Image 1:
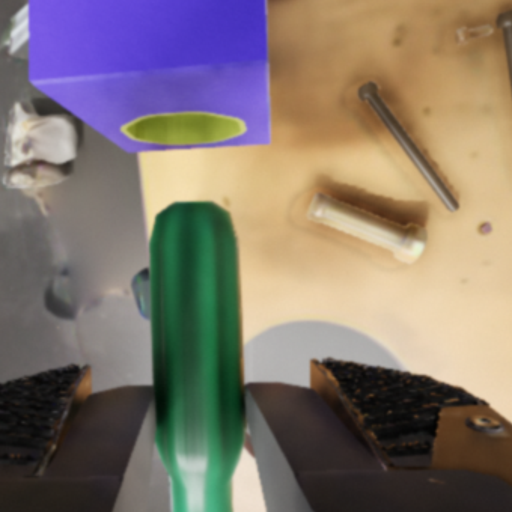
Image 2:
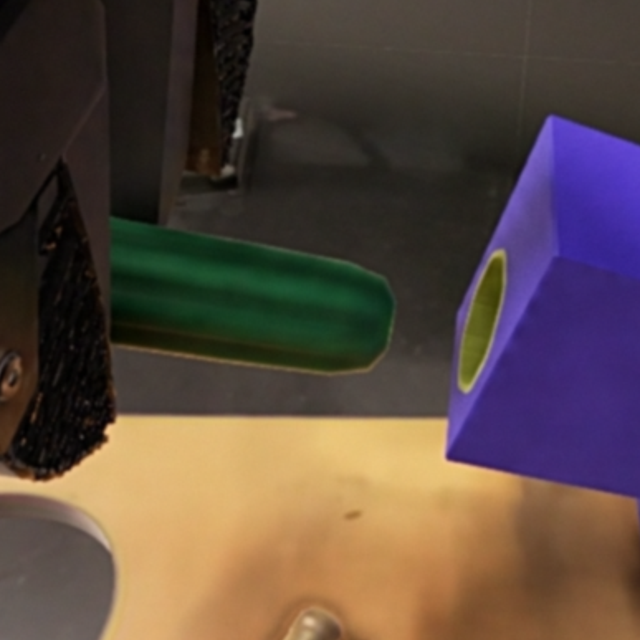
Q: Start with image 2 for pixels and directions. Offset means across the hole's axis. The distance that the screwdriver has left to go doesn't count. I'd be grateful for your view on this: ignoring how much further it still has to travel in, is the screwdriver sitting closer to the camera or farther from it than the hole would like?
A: farther
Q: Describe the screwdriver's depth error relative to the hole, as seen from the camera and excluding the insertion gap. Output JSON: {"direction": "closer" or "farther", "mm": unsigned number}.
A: {"direction": "farther", "mm": 5.1}
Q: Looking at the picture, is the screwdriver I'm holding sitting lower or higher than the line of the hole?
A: lower
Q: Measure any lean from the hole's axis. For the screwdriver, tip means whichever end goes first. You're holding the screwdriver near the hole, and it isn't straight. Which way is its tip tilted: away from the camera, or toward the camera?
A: toward
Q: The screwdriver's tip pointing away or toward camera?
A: toward
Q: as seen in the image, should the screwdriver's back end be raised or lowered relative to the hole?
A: it should be raised.
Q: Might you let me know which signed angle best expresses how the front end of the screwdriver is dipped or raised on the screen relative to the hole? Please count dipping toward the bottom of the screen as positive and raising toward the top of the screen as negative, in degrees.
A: -5°
